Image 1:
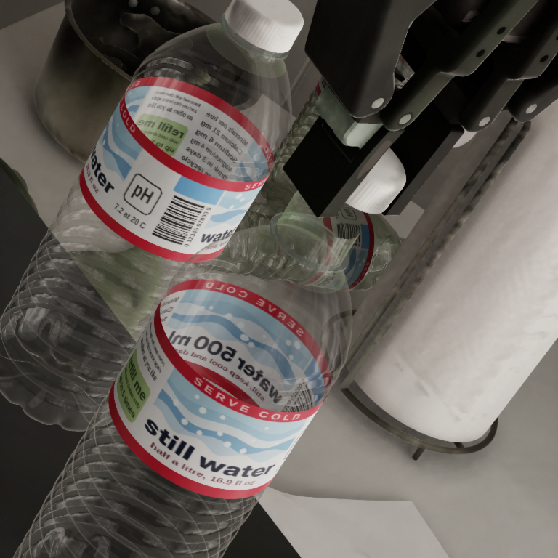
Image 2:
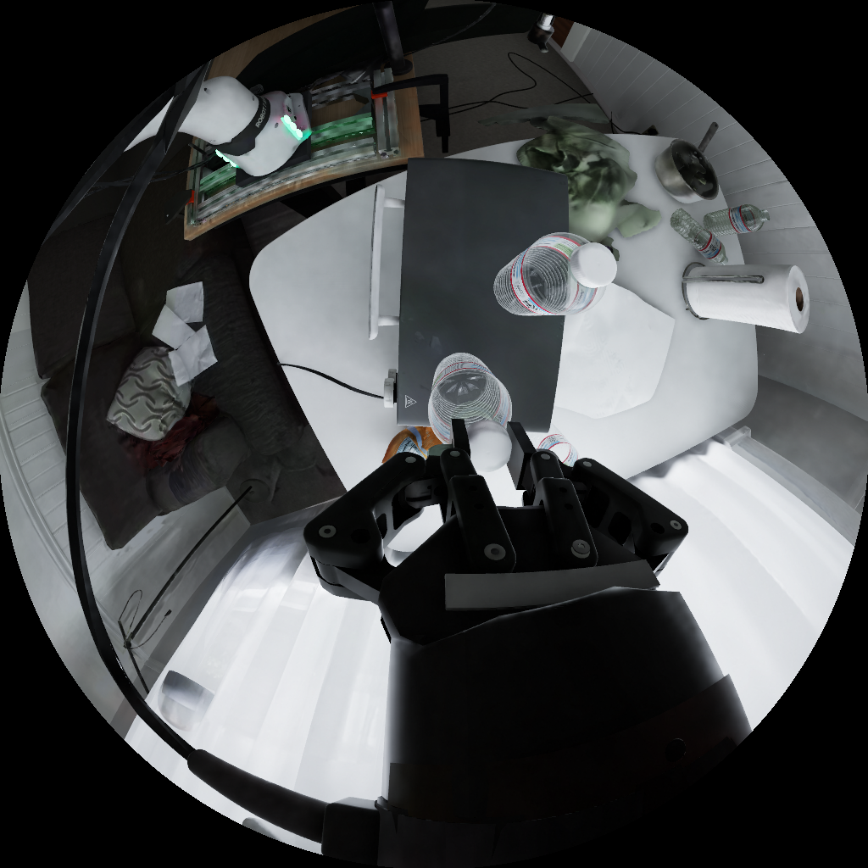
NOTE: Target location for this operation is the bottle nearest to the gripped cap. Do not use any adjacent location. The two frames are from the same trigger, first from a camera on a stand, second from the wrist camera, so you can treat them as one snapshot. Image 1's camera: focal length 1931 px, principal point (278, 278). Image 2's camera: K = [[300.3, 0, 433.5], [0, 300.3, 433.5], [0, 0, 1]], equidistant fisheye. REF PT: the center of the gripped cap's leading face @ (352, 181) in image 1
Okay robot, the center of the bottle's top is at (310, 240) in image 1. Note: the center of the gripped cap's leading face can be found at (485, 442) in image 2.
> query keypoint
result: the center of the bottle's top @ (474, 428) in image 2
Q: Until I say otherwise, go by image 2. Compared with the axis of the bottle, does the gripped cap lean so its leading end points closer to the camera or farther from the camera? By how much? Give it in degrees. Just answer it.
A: 7.0° closer
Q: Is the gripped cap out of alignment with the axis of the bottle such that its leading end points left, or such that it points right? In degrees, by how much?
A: 0.1° left
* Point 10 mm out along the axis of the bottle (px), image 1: (325, 216)
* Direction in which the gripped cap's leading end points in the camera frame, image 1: [-0.55, 0.66, 0.52]
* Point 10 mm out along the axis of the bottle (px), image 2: (476, 434)
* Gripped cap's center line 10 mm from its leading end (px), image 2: (487, 451)
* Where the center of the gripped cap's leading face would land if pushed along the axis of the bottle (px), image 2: (480, 427)
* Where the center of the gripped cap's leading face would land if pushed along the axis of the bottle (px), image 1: (316, 237)
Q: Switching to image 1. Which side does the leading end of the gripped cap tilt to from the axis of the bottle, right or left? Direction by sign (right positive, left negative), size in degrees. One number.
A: -6.8
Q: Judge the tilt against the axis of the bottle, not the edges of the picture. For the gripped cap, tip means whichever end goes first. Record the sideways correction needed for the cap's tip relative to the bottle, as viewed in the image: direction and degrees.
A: Right, 6.8°
